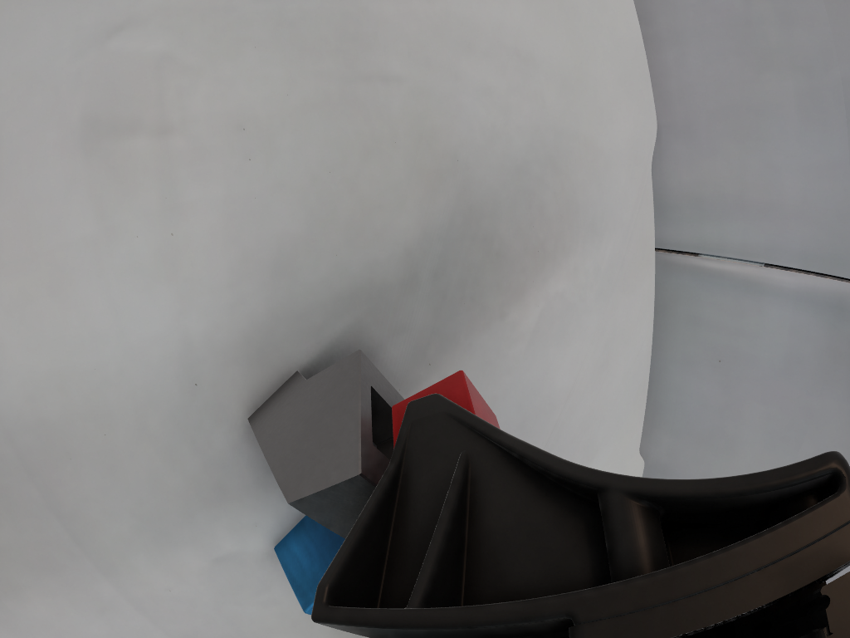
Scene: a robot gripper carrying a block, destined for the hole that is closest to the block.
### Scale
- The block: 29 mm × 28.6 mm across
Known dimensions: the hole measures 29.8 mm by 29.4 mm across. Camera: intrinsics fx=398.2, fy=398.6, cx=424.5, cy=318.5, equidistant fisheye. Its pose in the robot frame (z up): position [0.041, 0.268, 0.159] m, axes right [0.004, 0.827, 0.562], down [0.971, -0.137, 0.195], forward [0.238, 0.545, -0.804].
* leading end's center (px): (414, 455)
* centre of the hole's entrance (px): (394, 435)
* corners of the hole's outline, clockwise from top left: (370, 385), (411, 428), (419, 485), (372, 444)
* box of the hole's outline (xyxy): [370, 385, 419, 485]
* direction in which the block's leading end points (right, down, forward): [-0.85, 0.50, 0.19]
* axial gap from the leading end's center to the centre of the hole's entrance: 4.4 mm
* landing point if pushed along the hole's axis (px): (404, 460)
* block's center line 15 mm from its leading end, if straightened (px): (451, 438)
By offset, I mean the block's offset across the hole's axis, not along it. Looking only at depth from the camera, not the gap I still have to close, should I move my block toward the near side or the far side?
Toward the far side.
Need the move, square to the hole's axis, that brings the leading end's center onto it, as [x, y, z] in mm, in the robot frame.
[-6.9, 0.4, -7.3]
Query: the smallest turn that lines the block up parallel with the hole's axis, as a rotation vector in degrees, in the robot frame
[-1, 0, -1]
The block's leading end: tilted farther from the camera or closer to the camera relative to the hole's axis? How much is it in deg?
1 degree farther
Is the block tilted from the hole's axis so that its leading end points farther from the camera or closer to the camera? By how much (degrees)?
1 degree farther
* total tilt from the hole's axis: 1 degree
